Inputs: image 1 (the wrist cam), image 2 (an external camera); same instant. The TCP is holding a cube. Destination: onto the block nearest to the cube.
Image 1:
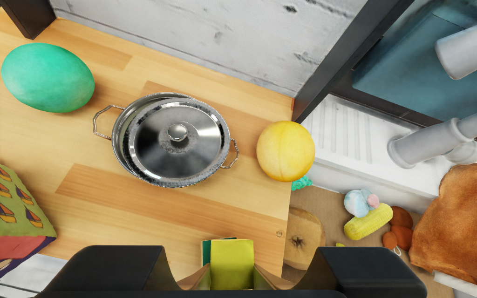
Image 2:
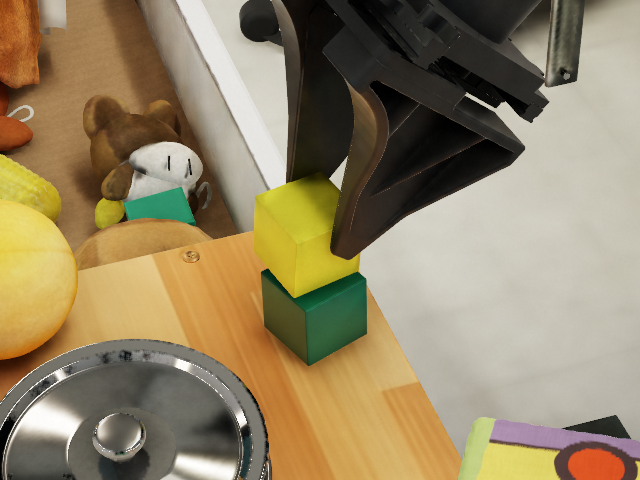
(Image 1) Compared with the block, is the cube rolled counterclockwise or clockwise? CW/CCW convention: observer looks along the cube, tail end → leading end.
clockwise

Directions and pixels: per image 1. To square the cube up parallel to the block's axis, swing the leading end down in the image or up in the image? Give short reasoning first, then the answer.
Leading end at x=228, y=259
20 mm back along its center line: x=231, y=262
If it were straight, that would be at x=233, y=261
The difference has a component of 1.0 px down in the image
At about 1.6 px/mm, that's 1.0 / 1.6 = 0.6 mm
Its tail end leans asin(0.6 / 20) = 2° that way, so its leading end points up in the image
Final answer: down

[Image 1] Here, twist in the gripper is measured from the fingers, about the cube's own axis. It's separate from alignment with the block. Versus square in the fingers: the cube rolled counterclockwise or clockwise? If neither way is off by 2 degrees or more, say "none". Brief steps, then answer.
Across its leading end, its midline runs from x=210, y=260 to x=246, y=258
Square in the fingers, that would run from x=210, y=259 to x=246, y=259
So it's rolled about 1° counterclockwise
Final answer: none

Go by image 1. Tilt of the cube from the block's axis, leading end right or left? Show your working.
Leading end at x=228, y=259
20 mm back along its center line: x=231, y=262
If it were straight, that would be at x=233, y=261
The difference has a component of 2.3 px left
At about 1.37 px/mm, that's 2.3 / 1.37 = 1.7 mm
Its tail end leans asin(1.7 / 20) = 5° that way, so its leading end points right
Final answer: right

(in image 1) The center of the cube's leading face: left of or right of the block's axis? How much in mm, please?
right, 6.1 mm

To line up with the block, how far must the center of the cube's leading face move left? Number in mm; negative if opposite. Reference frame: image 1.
6.1
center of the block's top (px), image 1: x=221, y=258
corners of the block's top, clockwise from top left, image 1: x=202, y=240, x=237, y=237, x=240, y=276, x=203, y=282
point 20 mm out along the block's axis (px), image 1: x=225, y=260
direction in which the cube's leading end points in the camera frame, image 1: [-0.14, 0.38, 0.92]
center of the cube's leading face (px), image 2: x=306, y=261
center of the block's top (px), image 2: x=313, y=274
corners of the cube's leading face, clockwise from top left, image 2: x=252, y=251, x=317, y=224, x=359, y=271, x=293, y=299
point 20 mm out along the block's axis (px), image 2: x=311, y=234
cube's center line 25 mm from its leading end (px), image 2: x=309, y=213
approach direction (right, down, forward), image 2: [0.02, 0.76, 0.65]
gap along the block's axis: 2.0 mm
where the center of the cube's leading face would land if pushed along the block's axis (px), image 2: x=306, y=265
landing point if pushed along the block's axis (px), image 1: x=228, y=259
